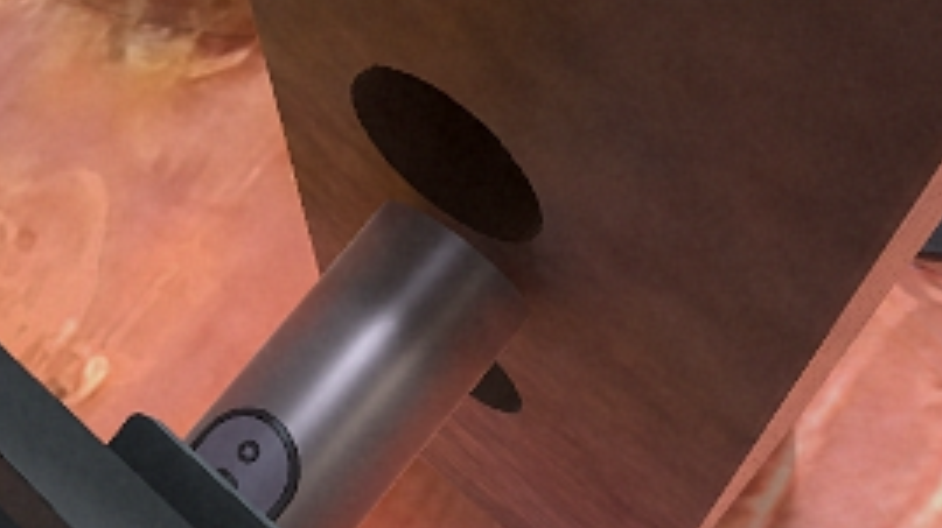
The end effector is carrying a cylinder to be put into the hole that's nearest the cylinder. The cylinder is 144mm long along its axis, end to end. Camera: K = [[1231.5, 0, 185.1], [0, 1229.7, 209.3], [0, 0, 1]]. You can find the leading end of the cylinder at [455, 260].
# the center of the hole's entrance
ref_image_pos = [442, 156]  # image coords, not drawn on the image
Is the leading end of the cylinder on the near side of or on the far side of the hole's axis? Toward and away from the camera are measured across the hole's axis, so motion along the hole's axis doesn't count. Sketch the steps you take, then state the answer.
Leading end at [455, 260], hole at [442, 156]
Gap along the axis ≈ 4.1 mm
Pushed straight in, it lands at [476, 237]
Its miss has a component of 38.6 px to the far side
Scale that way ≈ 3.08 px/mm
Offset = 38.6 / 3.08 = 12.5 mm
=> far side

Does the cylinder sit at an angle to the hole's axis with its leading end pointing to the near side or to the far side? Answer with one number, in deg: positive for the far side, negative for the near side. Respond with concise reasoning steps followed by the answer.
If it were straight, the cylinder would be seen about 71° from end-on
It's seen about 77° from end-on
Its tail end leans 77 - 71 = 6° to the far side, so its leading end points to the near side
=> -6

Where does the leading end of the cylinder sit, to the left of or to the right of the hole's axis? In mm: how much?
right, 9.5 mm

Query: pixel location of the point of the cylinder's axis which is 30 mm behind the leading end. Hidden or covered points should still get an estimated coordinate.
[299, 447]

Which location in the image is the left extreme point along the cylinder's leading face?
[384, 202]

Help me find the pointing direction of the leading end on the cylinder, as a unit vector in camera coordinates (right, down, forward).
[0.65, -0.75, 0.12]

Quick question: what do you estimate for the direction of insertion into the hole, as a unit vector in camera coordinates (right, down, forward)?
[0.68, -0.70, 0.22]

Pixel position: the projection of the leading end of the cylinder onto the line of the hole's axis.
[419, 181]

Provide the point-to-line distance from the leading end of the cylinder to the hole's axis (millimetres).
15.7 mm
